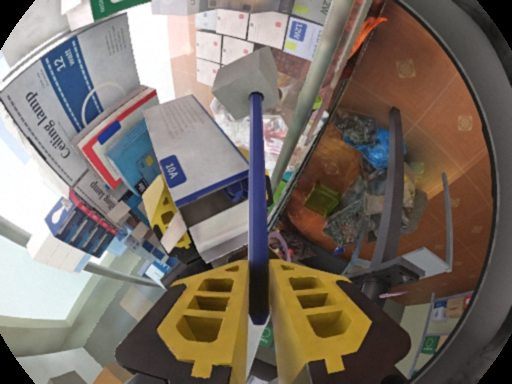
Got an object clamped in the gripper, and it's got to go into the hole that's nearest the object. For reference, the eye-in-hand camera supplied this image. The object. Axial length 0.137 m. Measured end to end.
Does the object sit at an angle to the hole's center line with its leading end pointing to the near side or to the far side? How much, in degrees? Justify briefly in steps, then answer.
If it were straight, the object would be seen about 36° from end-on
It's seen about 43° from end-on
Its back end leans 43 - 36 = 7° to the far side, so its leading end points to the near side
=> Near side, 7°
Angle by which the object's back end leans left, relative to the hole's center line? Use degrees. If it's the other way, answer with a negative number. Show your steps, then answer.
Leading end at [255, 98]
50 mm back along its center line: [256, 158]
If it were straight, that would be at [255, 153]
The difference has a component of 2.0 px right
At about 1.81 px/mm, that's 2.0 / 1.81 = 1.1 mm
Its back end leans asin(1.1 / 50) = 1° that way, so its leading end points left
=> -1
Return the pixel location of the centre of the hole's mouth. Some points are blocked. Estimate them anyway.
[256, 97]
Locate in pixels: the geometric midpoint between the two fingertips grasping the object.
[259, 268]
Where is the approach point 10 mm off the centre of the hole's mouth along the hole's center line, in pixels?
[256, 106]
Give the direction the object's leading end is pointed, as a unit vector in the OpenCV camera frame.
[-0.01, -0.94, 0.35]
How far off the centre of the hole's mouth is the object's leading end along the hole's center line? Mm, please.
0.8 mm
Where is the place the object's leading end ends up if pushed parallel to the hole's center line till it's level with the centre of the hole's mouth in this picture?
[255, 97]
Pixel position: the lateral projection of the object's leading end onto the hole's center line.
[256, 98]
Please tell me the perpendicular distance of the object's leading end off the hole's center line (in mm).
0.4 mm
